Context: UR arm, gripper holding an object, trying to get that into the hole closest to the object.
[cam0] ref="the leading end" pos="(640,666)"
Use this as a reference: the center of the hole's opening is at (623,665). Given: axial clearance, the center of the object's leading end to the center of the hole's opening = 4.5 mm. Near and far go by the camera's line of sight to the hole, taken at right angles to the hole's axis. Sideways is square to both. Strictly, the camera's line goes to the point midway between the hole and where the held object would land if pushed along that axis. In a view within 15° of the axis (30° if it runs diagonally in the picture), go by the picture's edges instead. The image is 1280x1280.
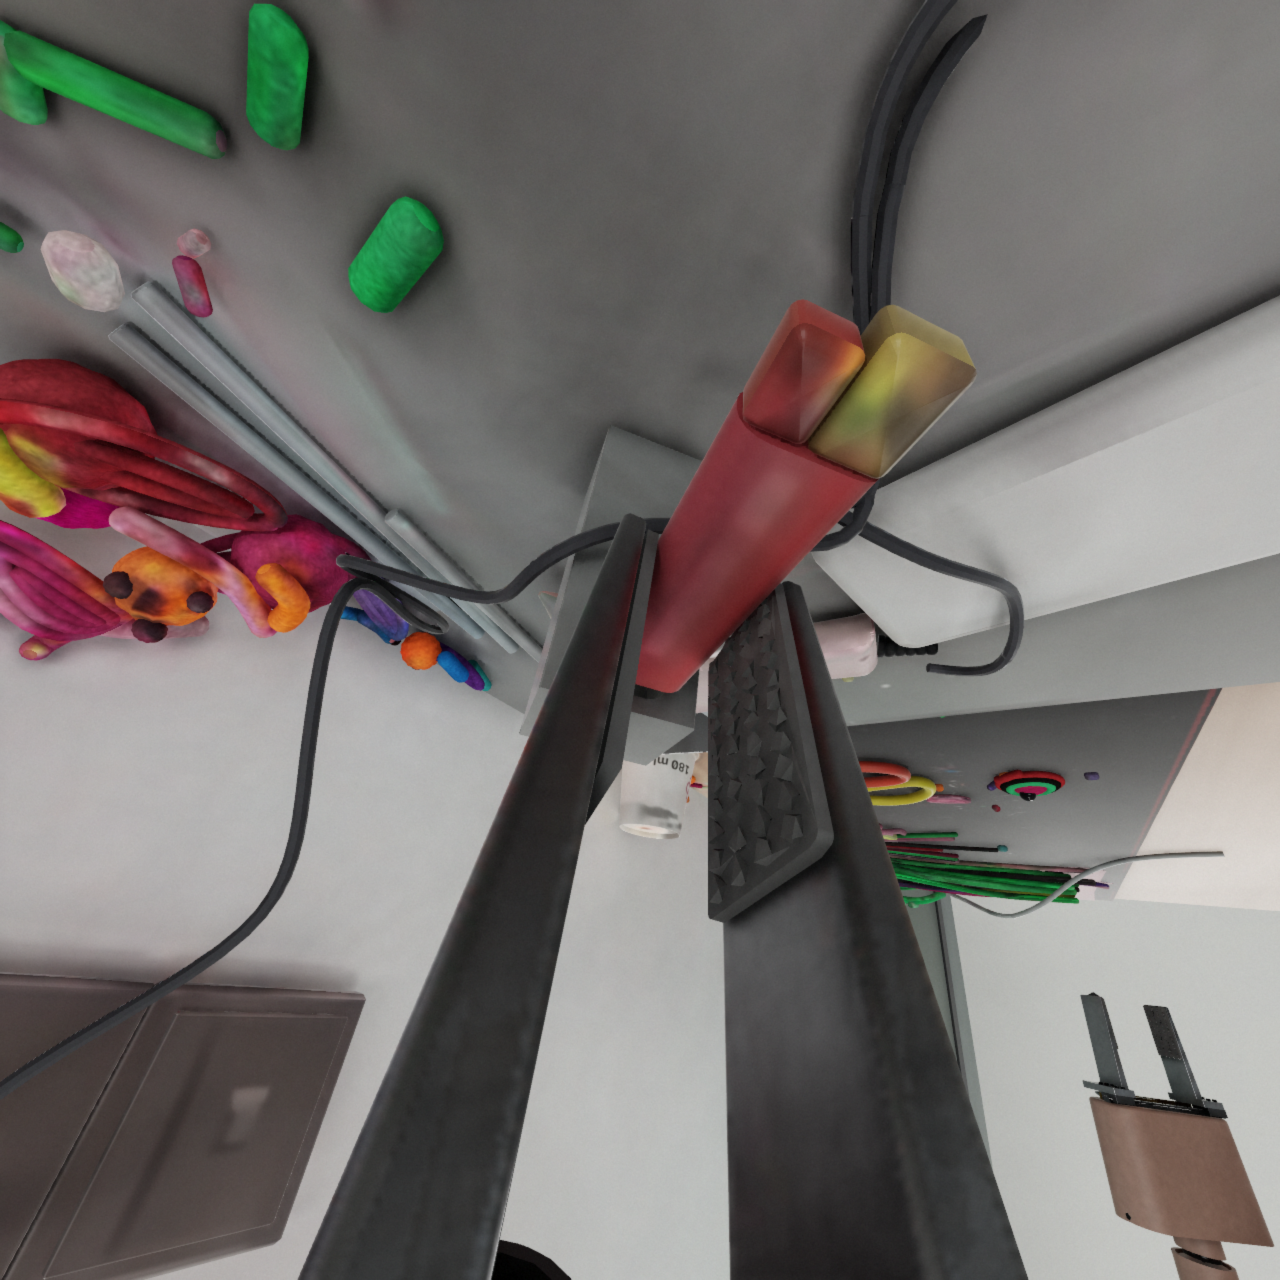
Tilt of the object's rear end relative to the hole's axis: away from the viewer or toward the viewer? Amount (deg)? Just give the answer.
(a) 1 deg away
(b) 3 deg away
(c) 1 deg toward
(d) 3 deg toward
b
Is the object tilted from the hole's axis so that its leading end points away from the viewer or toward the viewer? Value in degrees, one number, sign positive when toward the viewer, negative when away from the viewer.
3
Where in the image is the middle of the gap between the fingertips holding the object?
(685,605)
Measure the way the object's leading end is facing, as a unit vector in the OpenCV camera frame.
[-0.33, 0.49, 0.80]
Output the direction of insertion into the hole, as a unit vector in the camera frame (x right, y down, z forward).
[-0.33, 0.45, 0.83]
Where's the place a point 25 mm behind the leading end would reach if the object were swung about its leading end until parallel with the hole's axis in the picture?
(683,612)
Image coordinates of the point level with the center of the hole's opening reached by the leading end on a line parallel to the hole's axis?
(634,674)
